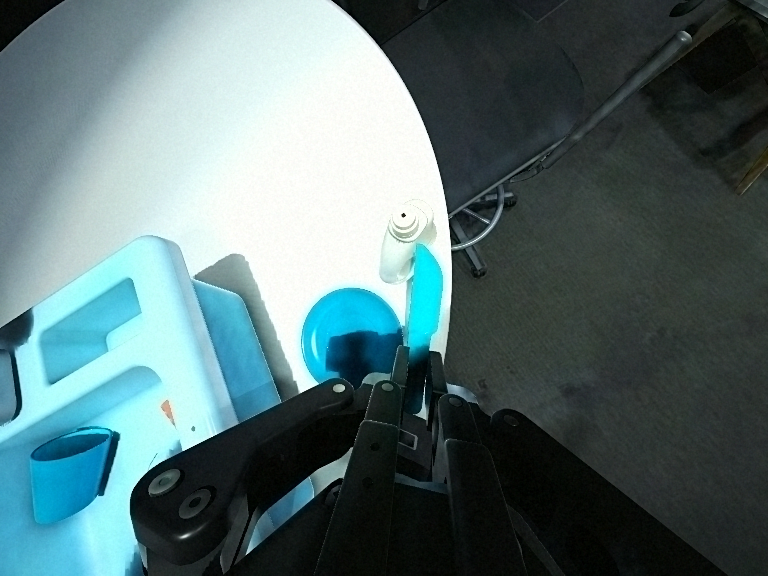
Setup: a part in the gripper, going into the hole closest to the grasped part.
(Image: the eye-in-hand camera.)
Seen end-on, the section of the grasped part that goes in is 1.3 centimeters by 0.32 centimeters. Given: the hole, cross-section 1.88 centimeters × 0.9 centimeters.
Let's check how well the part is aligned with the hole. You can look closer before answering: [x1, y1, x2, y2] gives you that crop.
[350, 340, 520, 510]
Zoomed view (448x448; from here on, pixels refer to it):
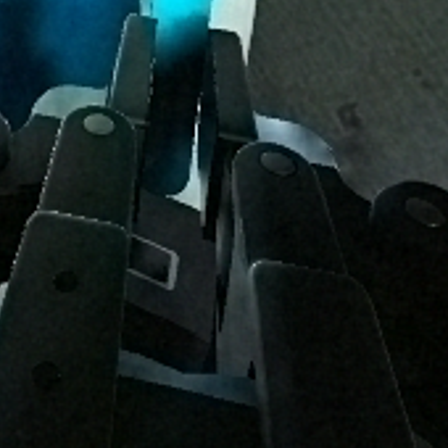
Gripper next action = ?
Swing the part's tail end 10° to the right, pivoting on its leading end. Roll it 5° clockwise, as seen from its tail end. Then push it straight in.
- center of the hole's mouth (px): [133, 252]
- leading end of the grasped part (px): [159, 192]
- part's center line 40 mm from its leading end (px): [176, 41]
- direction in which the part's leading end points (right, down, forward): [-0.07, 0.97, 0.24]
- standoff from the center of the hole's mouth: 18.9 mm
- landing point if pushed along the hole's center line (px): [139, 252]
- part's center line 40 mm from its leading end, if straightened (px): [206, 48]
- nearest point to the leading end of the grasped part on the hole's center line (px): [152, 192]
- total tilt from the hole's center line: 10°
